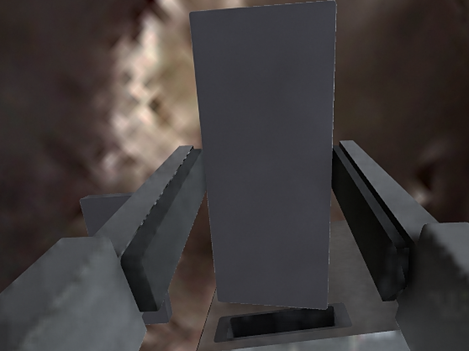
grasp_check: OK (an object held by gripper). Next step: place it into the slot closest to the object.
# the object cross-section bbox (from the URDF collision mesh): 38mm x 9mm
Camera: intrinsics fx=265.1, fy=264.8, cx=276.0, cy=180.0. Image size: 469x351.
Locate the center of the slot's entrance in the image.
[282, 321]
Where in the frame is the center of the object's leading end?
[272, 297]
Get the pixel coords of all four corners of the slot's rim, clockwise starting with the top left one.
[230, 317], [333, 305], [339, 325], [226, 338]
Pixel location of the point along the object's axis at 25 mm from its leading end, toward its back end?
[270, 233]
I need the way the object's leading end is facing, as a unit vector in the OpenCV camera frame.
[0.03, 0.96, 0.26]
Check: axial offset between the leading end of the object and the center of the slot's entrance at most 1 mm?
no
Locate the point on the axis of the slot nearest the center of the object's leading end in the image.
[279, 300]
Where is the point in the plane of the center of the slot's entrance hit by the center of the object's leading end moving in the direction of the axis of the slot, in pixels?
[275, 318]
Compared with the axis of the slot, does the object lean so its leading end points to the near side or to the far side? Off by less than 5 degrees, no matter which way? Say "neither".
neither
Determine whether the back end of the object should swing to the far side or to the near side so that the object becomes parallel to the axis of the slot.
far side
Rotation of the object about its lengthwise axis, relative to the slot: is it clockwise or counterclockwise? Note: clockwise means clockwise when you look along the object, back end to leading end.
clockwise
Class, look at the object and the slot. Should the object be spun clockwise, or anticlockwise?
anticlockwise
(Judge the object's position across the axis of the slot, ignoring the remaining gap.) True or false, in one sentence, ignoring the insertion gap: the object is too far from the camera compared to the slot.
True, it is too far from the camera.
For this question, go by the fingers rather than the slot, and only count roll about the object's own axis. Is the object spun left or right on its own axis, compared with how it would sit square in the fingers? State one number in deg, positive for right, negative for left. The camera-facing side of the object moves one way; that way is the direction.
-9
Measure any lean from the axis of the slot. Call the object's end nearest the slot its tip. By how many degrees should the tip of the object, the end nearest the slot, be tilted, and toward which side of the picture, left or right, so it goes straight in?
5° to the right
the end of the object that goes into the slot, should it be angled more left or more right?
right
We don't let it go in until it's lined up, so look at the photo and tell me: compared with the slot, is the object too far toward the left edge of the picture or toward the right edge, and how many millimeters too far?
Toward the left edge, 2.2 mm
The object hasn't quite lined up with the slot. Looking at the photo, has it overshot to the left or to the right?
It has overshot to the left.
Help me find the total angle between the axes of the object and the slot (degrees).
5
